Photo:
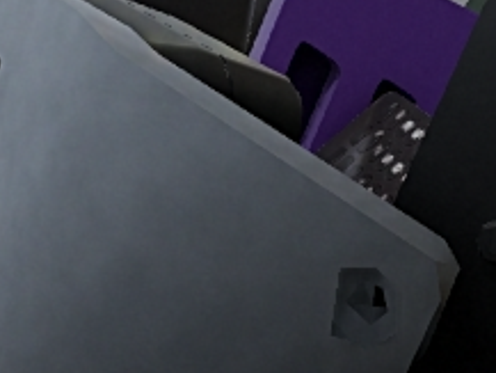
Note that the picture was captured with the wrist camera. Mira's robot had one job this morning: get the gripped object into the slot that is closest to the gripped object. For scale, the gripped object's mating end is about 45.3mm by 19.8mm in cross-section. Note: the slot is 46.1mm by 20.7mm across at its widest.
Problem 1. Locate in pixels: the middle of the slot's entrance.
(380, 137)

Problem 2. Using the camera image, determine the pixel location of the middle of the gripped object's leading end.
(359, 138)

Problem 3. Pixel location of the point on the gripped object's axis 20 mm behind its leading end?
(378, 155)

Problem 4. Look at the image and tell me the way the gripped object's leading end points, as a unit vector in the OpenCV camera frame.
[-0.40, -0.42, 0.82]

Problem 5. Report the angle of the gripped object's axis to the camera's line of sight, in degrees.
29°

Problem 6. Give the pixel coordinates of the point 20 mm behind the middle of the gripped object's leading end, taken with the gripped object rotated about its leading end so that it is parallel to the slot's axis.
(371, 148)

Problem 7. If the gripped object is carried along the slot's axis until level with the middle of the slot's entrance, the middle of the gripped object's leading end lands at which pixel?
(356, 135)

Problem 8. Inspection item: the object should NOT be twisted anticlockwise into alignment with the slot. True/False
False

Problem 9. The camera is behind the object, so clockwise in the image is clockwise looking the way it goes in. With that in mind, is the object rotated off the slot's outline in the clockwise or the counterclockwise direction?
It's rotated off in the clockwise direction.

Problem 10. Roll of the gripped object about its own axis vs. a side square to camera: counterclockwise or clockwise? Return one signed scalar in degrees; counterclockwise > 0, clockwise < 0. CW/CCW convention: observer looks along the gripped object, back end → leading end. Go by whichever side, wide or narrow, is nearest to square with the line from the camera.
-8

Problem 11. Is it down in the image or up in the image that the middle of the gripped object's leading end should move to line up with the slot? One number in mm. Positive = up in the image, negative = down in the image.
-1

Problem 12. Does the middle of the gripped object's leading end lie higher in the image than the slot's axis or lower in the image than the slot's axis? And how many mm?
higher, 1 mm

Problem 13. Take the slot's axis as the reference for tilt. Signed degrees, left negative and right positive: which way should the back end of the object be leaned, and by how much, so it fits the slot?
-8°

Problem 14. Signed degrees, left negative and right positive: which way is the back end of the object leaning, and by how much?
+8°

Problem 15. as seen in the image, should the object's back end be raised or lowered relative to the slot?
it should be raised.

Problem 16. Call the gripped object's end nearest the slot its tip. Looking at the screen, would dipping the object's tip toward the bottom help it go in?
Yes
